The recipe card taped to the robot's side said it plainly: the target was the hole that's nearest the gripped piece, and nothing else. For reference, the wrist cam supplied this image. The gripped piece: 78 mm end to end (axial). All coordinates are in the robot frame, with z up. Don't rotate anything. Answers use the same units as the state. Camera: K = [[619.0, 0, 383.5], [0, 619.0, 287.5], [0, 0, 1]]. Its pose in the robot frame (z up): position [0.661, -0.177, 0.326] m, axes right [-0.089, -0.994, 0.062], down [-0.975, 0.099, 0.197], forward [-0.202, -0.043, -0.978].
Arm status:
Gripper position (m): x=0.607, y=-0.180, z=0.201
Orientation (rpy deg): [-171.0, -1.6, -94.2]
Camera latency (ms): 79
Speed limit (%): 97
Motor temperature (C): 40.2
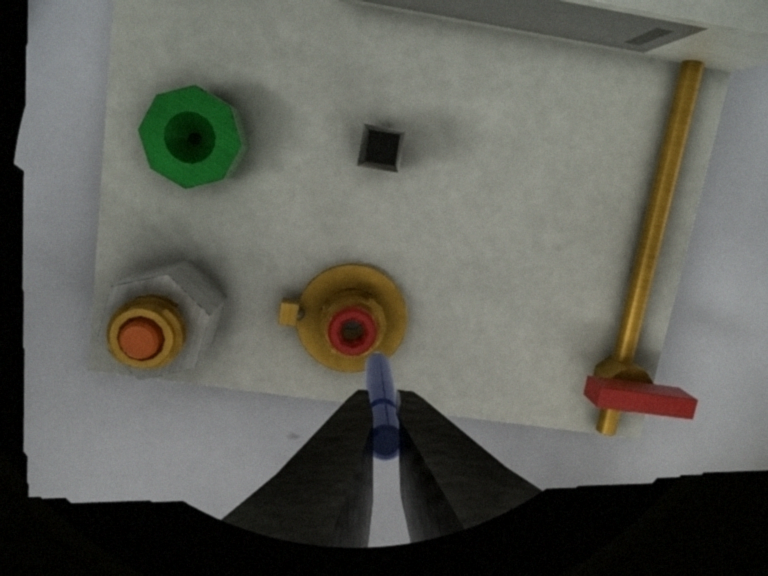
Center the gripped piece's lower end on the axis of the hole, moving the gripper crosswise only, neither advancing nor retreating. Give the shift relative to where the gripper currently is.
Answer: x=0.002, y=0.007, z=0.000
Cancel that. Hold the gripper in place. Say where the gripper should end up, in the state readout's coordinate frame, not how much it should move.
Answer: x=0.607, y=-0.180, z=0.201
